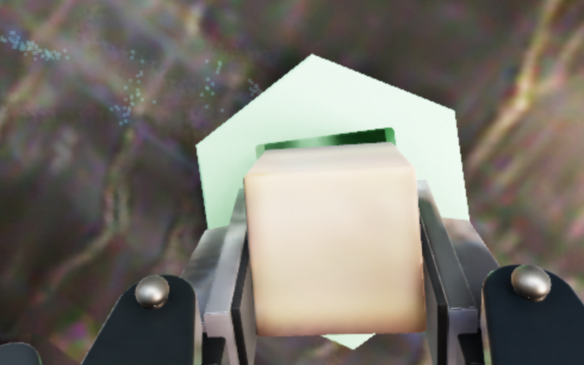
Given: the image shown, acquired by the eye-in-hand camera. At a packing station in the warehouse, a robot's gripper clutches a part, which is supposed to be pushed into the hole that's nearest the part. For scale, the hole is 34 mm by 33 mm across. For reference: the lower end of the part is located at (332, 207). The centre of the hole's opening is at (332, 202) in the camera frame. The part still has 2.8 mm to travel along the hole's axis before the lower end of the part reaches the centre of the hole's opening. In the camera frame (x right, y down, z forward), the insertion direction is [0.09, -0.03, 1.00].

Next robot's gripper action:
Turn the part 3.7° anticlockwise, as seen from its back end. Then push it straight in.
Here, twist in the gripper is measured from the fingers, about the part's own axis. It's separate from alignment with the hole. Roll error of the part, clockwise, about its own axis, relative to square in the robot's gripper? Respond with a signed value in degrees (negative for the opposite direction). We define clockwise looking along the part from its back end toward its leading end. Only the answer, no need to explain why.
-0.5
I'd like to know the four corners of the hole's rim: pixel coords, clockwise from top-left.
(254, 145), (393, 126), (412, 262), (273, 277)
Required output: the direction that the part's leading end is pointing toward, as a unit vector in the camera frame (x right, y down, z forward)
[0.11, -0.03, 0.99]
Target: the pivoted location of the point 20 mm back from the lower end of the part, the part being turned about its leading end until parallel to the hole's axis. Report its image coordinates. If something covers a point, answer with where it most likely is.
(335, 230)
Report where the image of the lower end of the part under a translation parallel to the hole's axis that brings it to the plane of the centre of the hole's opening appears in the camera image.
(332, 204)
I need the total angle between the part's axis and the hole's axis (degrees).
1.2°
